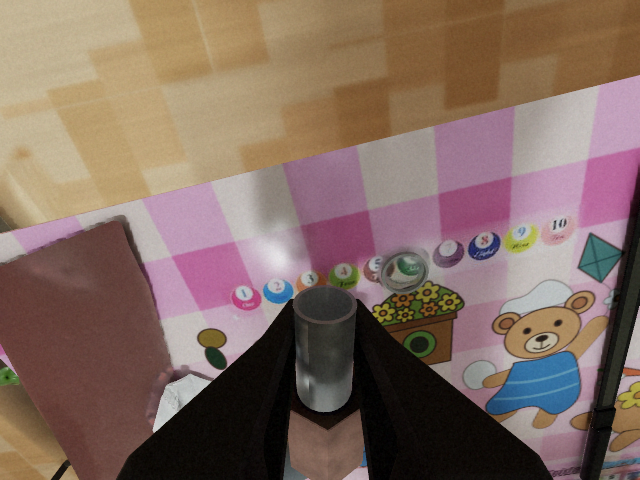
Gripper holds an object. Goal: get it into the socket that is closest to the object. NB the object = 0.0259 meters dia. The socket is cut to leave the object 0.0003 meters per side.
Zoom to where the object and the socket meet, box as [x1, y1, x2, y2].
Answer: [240, 280, 420, 460]
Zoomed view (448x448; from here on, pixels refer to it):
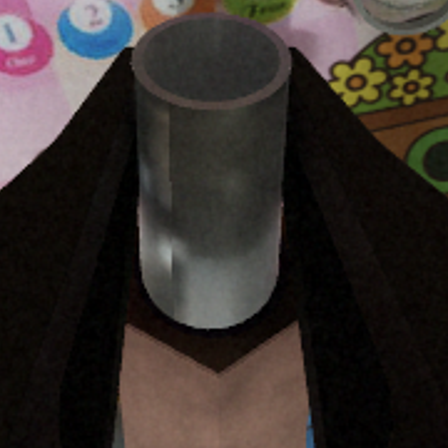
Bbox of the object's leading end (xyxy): [141, 205, 277, 328]
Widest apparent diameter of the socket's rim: 135 px
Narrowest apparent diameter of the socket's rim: 123 px
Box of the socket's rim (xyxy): [144, 203, 280, 327]
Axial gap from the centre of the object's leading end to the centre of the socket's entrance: 3 mm
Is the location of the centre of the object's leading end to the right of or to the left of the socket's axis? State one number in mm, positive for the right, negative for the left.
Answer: -1
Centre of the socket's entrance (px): [212, 259]
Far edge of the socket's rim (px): [211, 203]
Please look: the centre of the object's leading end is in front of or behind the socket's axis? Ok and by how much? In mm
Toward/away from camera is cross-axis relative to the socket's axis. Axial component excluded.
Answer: In front, 3 mm
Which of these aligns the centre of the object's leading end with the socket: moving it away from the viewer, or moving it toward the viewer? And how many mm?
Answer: Away, 3 mm
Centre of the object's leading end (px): [209, 261]
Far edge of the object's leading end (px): [209, 205]
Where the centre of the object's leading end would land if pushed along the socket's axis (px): [209, 273]
